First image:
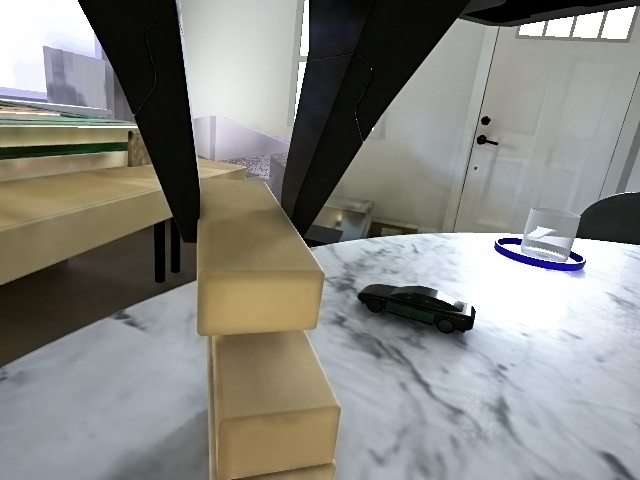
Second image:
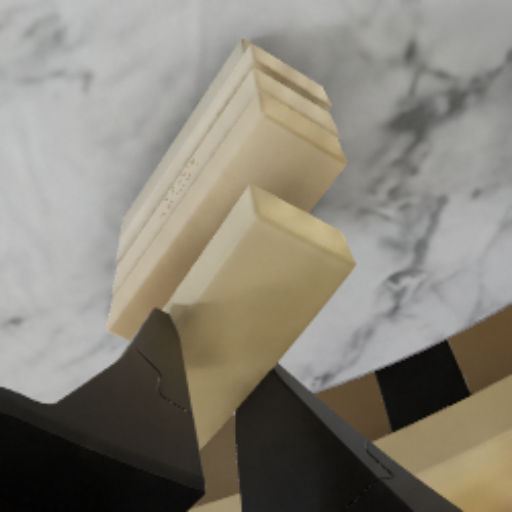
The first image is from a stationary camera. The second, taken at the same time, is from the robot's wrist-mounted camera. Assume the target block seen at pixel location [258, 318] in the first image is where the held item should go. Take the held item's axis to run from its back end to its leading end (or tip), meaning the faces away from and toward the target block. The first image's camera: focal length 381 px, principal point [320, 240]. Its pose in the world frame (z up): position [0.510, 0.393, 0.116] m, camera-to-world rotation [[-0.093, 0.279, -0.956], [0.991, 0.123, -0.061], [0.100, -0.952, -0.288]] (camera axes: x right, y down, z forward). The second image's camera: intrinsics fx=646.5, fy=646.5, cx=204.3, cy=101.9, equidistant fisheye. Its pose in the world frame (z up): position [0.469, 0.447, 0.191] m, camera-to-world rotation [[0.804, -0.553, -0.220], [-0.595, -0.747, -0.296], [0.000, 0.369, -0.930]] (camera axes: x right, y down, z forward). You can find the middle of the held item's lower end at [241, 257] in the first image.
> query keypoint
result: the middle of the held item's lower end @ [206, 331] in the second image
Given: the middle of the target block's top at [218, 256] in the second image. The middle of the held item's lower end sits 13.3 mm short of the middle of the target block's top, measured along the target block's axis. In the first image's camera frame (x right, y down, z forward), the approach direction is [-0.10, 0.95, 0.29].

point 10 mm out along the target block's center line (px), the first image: [260, 284]
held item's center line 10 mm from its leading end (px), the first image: [243, 224]
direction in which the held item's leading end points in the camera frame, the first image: [-0.13, 0.93, 0.35]
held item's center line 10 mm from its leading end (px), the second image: [207, 359]
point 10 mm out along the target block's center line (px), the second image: [219, 281]
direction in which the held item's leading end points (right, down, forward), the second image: [-0.03, -0.30, 0.95]
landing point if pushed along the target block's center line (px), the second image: [206, 296]
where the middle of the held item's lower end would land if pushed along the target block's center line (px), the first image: [239, 299]
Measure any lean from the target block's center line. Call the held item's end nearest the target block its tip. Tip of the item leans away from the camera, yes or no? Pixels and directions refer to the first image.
Yes
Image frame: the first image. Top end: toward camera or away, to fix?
away
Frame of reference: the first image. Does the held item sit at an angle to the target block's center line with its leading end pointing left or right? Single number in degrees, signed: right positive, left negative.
-1.2
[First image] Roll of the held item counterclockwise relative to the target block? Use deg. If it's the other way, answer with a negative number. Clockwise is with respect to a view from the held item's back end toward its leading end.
0.9
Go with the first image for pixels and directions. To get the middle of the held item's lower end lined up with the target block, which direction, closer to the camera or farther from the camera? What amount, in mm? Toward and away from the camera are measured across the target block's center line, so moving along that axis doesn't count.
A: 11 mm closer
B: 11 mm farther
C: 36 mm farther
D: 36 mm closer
A
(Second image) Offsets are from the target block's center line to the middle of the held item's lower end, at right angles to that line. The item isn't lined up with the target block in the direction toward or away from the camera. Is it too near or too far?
Too far
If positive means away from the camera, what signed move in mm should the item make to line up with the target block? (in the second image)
-12 mm
